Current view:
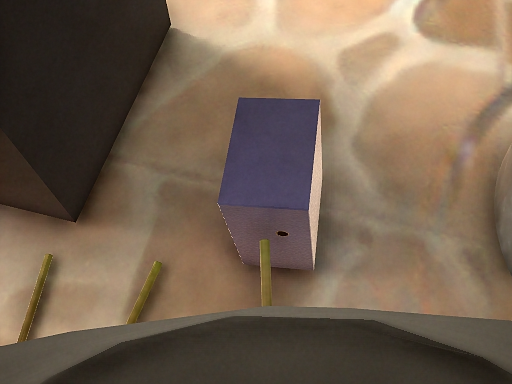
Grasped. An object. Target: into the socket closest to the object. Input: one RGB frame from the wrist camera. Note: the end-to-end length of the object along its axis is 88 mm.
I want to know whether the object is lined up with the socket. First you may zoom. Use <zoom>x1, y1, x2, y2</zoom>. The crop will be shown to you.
<zoom>190, 190, 330, 330</zoom>
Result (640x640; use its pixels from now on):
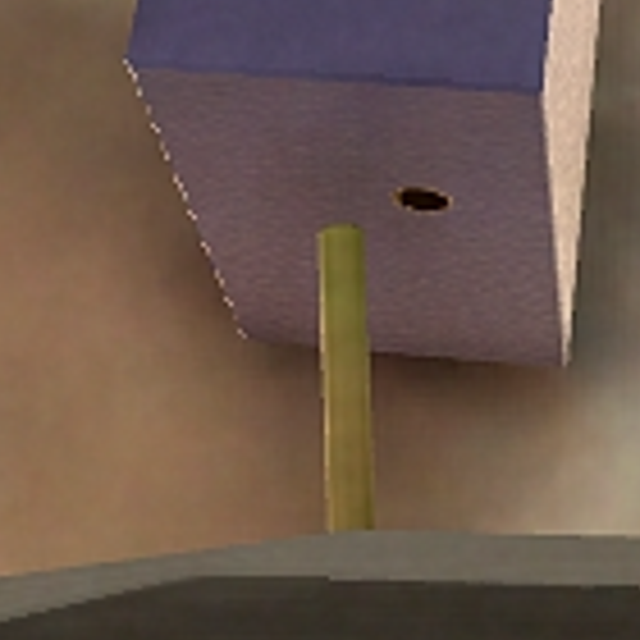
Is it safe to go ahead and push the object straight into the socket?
No. Tilt the object's tail end 9° left, pivoting on its leading end. Move the object 0.6 cm right and 0.5 cm away from the camera. Then push it straight in.
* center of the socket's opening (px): (421, 199)
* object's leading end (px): (341, 232)
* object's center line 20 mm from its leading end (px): (347, 465)
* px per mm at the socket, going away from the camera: 4.7
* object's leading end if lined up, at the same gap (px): (413, 263)
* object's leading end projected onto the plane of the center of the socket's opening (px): (350, 168)
